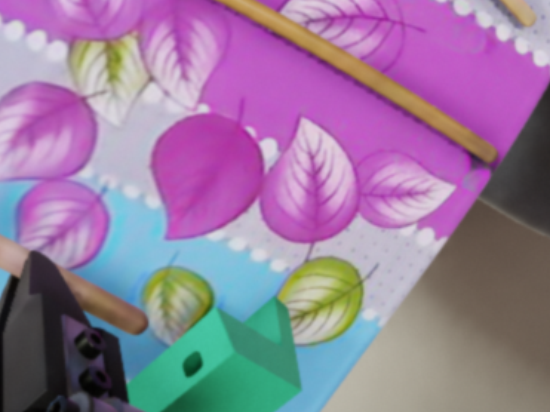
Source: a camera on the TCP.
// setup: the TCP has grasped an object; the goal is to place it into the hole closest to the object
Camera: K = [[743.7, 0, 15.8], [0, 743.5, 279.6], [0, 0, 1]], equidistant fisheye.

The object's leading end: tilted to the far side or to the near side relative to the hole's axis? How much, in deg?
Near side, 1°
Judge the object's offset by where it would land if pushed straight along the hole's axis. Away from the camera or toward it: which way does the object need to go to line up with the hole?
away
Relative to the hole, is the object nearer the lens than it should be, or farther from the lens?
Nearer
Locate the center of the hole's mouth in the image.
x=192, y=364
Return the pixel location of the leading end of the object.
x=144, y=326
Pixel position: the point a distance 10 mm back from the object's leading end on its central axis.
x=116, y=311
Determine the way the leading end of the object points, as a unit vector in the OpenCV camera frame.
[0.80, 0.41, 0.44]
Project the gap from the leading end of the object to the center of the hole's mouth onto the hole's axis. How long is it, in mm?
31 mm
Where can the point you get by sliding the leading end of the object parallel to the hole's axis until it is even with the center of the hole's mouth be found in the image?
x=216, y=365
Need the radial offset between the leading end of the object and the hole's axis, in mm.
10 mm
